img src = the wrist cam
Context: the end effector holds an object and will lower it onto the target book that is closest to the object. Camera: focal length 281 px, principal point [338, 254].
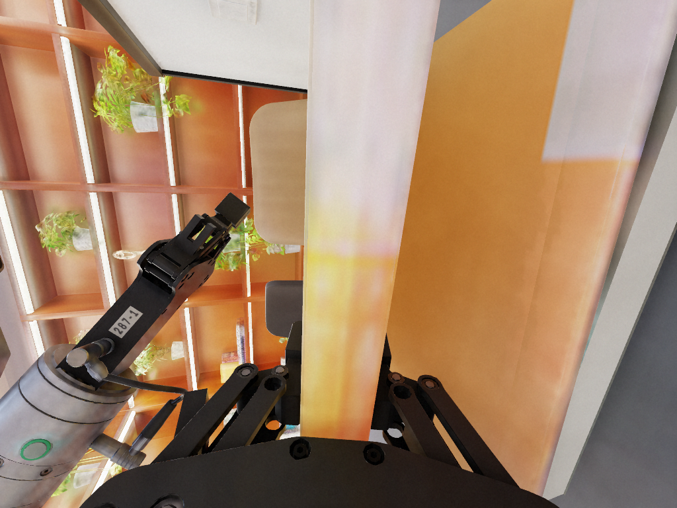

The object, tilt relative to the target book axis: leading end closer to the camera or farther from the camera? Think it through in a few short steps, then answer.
If it were straight, the object would be seen about 69° from end-on
It's seen about 84° from end-on
Its back end leans 84 - 69 = 15° farther from the camera, so its leading end points closer to the camera
Answer: closer
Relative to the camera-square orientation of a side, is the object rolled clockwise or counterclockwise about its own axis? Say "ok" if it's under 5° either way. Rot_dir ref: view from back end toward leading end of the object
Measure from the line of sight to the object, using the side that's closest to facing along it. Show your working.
Across its leading end, its midline runs from [344, 418] to [388, 19]
Square to the camera, that would run from [347, 491] to [372, 79]
So it's rolled about 26° clockwise
Answer: clockwise
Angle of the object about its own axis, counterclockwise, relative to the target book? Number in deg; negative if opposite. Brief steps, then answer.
Across its leading end, its midline runs from [344, 418] to [388, 19]
Matched to the target book, that would run from [345, 440] to [382, 36]
So it's rolled about 8° clockwise
Answer: -8
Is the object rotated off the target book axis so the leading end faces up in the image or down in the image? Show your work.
Leading end at [360, 274]
20 mm back along its center line: [321, 272]
If it were straight, that would be at [322, 277]
The difference has a component of 5.2 px up in the image
At about 2.0 px/mm, that's 5.2 / 2.0 = 2.6 mm
Its back end leans asin(2.6 / 20) = 7° that way, so its leading end points down in the image
Answer: down
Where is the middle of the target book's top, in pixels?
[429, 256]
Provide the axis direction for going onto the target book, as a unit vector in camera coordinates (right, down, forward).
[0.95, -0.05, 0.29]
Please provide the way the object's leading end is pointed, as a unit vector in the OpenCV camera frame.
[1.00, 0.07, 0.01]
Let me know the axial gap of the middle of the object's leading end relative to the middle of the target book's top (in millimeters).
40.6 mm
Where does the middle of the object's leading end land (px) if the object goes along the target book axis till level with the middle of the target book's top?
[428, 270]
